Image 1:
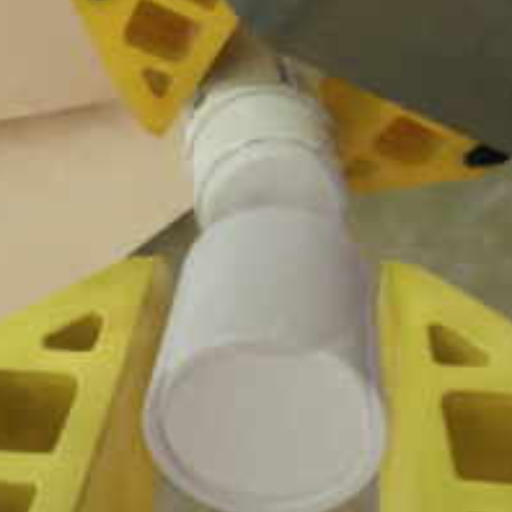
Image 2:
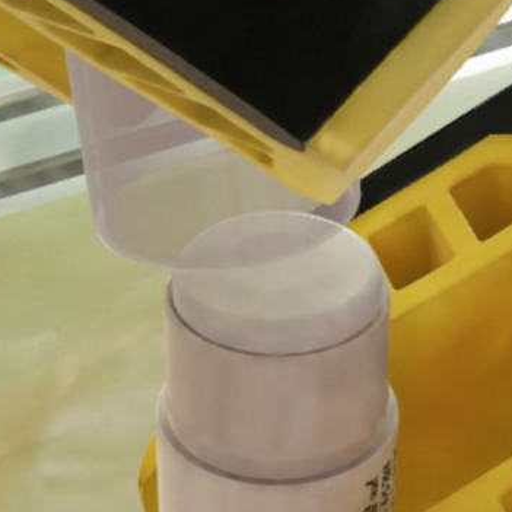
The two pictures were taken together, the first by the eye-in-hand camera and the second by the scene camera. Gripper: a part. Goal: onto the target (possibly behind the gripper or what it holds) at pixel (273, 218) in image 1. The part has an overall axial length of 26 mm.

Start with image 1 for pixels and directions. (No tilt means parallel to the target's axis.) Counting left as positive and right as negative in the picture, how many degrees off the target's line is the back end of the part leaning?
8°

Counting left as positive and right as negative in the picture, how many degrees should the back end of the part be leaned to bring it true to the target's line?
-8°

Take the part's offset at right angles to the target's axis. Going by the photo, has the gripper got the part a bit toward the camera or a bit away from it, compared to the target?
A bit away from the camera, 6 mm.

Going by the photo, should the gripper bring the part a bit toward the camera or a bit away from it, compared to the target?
A bit toward the camera, 6 mm.

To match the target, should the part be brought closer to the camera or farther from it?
Closer

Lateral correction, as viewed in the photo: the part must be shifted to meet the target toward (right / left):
Right

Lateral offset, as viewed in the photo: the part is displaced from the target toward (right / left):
Left
